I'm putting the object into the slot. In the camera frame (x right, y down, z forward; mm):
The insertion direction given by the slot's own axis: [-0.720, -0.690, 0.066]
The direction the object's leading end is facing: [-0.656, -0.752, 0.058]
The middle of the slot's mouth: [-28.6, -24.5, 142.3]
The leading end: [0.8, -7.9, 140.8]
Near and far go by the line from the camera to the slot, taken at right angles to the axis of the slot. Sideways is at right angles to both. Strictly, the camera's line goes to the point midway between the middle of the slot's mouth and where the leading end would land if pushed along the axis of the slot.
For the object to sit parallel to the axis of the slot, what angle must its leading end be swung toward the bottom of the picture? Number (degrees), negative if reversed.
5
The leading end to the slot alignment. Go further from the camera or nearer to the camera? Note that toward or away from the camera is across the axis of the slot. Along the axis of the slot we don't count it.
nearer
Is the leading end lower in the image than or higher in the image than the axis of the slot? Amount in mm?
8.3 mm higher
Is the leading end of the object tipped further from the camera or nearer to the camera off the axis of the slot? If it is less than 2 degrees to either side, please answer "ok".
ok
